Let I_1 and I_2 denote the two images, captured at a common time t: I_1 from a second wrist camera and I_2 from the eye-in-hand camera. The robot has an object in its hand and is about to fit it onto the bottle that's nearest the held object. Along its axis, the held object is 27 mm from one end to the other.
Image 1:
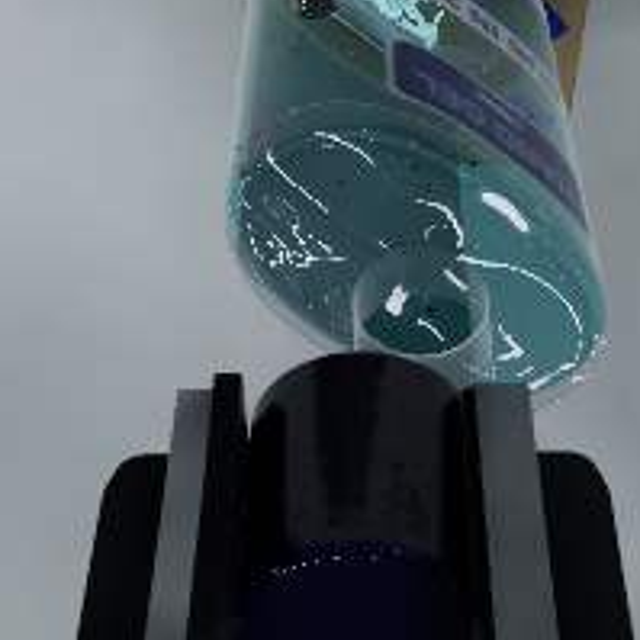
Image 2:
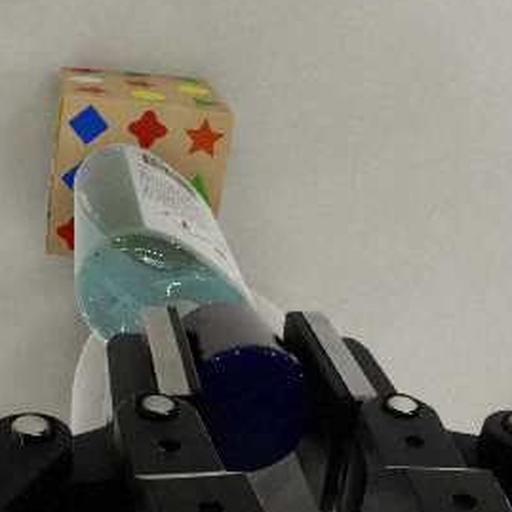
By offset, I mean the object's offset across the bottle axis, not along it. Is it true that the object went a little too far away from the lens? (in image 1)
Yes
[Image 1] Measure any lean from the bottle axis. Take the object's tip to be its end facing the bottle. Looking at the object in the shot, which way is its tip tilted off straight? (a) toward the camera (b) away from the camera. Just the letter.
a
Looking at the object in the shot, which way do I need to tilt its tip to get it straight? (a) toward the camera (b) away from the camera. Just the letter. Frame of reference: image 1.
b
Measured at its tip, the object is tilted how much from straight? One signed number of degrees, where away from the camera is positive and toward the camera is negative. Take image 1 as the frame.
-6°
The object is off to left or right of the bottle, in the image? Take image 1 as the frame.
Left
